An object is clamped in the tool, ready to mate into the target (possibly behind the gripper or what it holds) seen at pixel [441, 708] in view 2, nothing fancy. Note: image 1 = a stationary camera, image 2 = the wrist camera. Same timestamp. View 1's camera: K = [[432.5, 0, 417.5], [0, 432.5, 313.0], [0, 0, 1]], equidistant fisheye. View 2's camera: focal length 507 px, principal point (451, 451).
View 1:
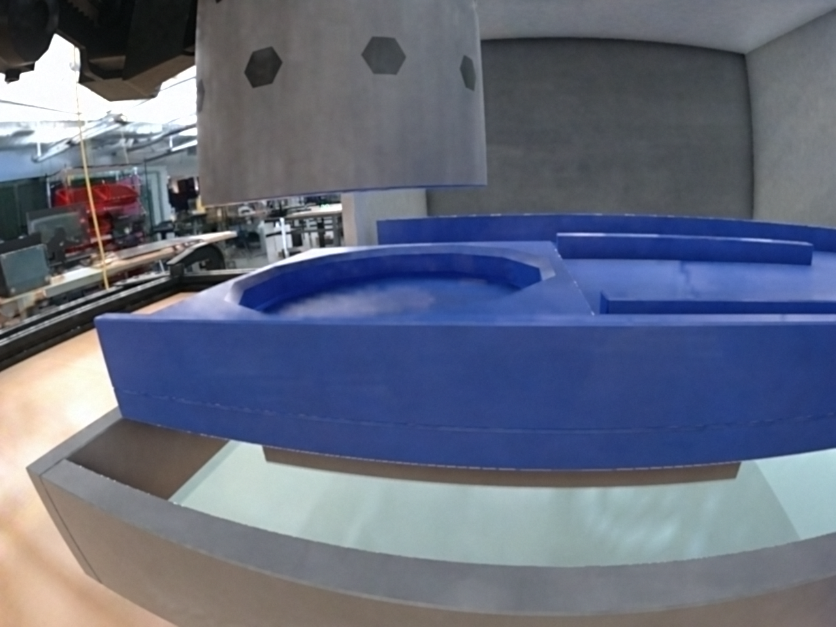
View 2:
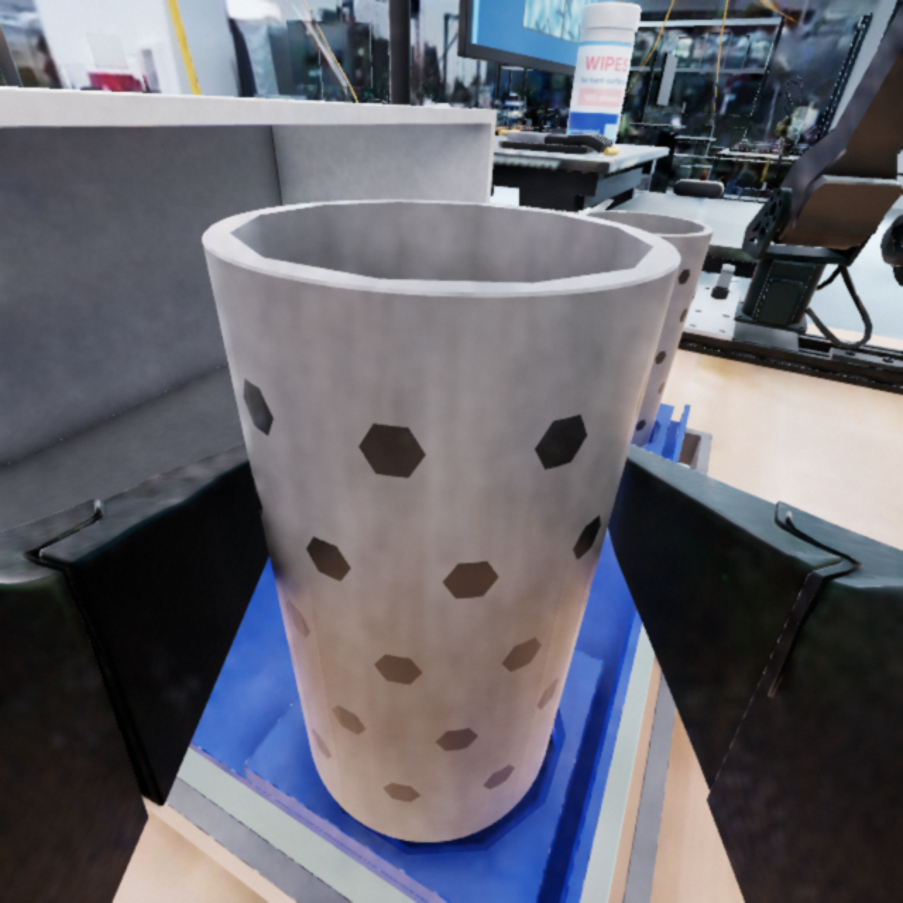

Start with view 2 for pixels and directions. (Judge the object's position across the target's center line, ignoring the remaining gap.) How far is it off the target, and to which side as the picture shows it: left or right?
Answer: 2.8 mm to the left
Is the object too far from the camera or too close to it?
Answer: Too close to the camera, by 7.7 mm.
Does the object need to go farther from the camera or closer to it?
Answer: Farther from the camera, by 7.7 mm.
